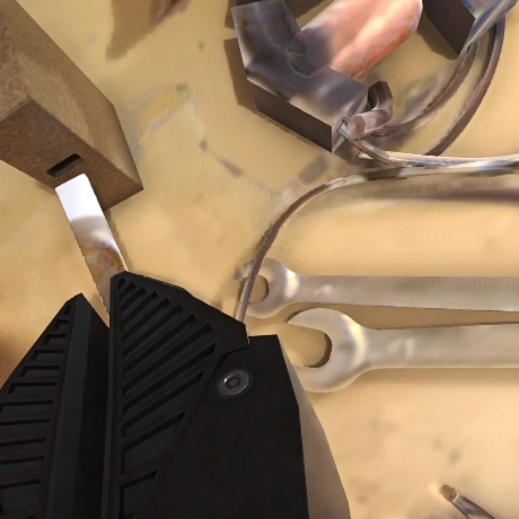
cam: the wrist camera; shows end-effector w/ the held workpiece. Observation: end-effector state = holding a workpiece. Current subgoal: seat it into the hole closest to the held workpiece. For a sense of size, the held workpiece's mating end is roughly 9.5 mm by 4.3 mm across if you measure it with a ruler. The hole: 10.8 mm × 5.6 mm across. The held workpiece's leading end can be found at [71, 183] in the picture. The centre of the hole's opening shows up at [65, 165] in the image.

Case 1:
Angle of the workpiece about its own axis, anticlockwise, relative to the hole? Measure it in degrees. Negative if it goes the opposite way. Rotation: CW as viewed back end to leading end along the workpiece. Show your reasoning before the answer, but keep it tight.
Across its leading end, its midline runs from [56, 191] to [86, 176]
Matched to the hole, that would run from [58, 192] to [84, 174]
So it's rolled about 13° clockwise
Final answer: -13
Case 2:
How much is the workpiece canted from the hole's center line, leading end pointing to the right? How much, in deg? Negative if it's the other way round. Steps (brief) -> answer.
Leading end at [71, 183]
20 mm back along its center line: [98, 246]
If it were straight, that would be at [93, 248]
The difference has a component of 5.5 px to the right
At about 3.65 px/mm, that's 5.5 / 3.65 = 1.5 mm
Its back end leans asin(1.5 / 20) = 4° that way, so its leading end points to the left
Final answer: -4
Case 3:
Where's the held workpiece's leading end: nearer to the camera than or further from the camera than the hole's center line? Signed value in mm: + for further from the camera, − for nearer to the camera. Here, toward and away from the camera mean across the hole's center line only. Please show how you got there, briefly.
Leading end at [71, 183], hole at [65, 165]
Gap along the axis ≈ 7.2 mm
Pushed straight in, it lands at [63, 161]
Its miss has a component of 4.8 px nearer to the camera
Scale that way ≈ 1.98 px/mm
Offset = 4.8 / 1.98 = 2.4 mm
Final answer: -2.4
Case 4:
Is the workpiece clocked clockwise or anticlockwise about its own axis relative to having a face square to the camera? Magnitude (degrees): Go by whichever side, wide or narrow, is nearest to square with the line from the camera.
8° anticlockwise
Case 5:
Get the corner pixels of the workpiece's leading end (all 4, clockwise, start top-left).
[53, 188], [83, 172], [88, 179], [59, 194]
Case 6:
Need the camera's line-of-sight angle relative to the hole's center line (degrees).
59
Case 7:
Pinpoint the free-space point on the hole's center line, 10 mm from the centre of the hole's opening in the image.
[75, 196]
